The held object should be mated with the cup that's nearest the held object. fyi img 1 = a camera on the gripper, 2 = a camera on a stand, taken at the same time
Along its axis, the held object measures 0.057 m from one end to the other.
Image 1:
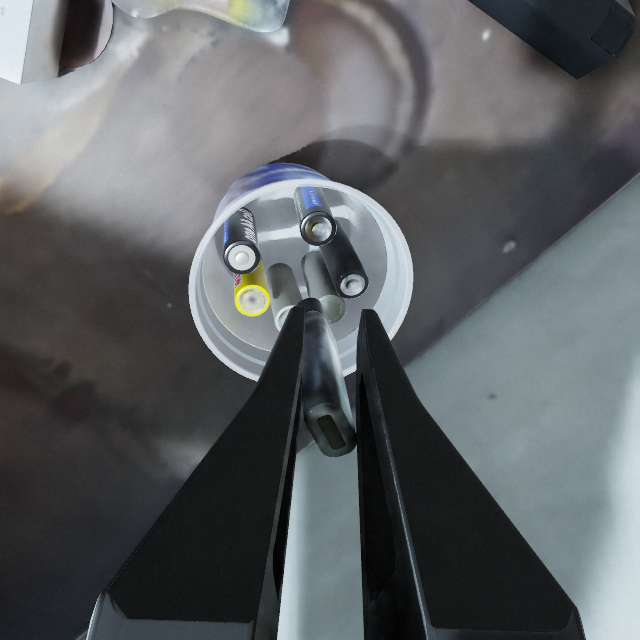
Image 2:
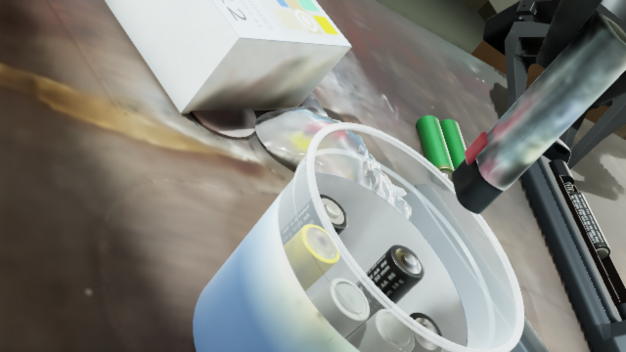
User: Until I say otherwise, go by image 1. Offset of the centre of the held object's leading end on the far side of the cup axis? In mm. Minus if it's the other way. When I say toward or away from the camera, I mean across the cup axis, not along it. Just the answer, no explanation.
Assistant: 1.0

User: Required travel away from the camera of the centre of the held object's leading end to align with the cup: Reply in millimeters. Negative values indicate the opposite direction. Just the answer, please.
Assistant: -1.0

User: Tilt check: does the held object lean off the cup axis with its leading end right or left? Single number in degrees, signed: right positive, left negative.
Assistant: 5.2

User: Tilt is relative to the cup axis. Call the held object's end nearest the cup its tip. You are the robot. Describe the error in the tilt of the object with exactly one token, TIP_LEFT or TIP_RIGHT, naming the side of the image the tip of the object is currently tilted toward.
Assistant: TIP_RIGHT

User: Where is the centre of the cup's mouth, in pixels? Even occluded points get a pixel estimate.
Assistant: [305, 293]

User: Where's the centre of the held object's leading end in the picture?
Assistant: [313, 318]

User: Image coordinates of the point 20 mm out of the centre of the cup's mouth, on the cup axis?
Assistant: [314, 318]

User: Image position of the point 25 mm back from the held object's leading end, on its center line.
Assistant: [320, 359]

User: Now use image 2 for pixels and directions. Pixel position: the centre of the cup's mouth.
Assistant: [421, 229]

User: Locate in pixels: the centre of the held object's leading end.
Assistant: [465, 193]

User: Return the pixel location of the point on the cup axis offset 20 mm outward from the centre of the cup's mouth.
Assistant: [471, 186]

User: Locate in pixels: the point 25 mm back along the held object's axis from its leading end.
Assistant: [527, 129]

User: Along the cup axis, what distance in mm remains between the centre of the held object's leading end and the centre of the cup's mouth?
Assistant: 17.7 mm

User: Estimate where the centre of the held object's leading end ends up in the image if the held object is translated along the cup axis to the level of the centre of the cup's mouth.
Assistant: [421, 231]

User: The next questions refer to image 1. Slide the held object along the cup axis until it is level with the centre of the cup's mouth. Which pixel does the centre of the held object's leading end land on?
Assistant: [305, 296]
